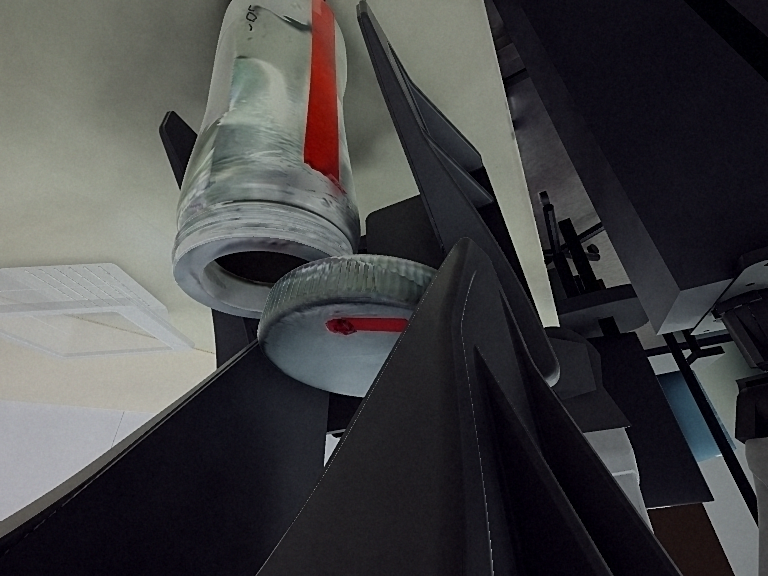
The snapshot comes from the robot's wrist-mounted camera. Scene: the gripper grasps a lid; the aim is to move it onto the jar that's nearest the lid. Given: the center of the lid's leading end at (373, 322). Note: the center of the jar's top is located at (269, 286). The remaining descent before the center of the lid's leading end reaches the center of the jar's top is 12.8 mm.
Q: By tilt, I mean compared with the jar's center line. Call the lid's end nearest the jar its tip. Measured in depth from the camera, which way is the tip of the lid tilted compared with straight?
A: Away from the camera

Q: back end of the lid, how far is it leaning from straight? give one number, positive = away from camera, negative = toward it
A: -7°

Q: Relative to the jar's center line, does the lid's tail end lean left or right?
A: left

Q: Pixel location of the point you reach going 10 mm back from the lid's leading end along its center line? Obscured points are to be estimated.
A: (370, 359)

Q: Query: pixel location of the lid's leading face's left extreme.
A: (267, 309)

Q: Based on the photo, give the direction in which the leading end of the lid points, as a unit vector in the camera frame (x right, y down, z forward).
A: [0.06, -0.80, 0.60]

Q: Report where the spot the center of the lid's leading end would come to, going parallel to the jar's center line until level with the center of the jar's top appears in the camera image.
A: (370, 279)

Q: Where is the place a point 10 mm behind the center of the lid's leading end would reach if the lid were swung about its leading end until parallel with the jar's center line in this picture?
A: (376, 361)
